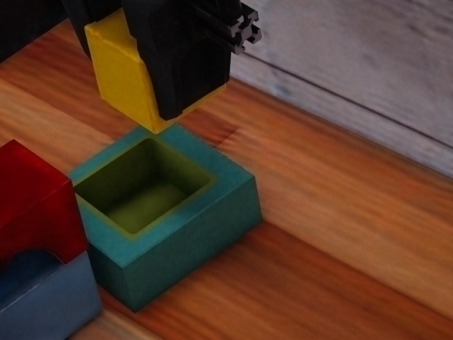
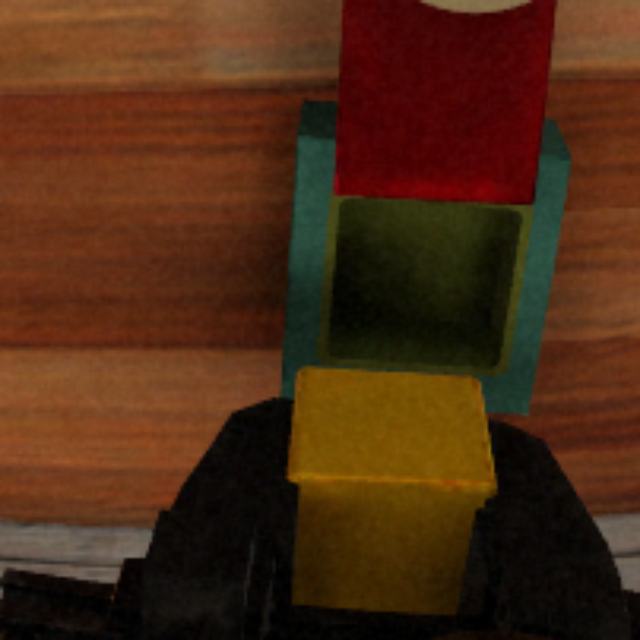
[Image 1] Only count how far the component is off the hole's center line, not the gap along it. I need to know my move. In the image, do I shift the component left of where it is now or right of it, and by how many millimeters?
Left of it, 13.6 mm
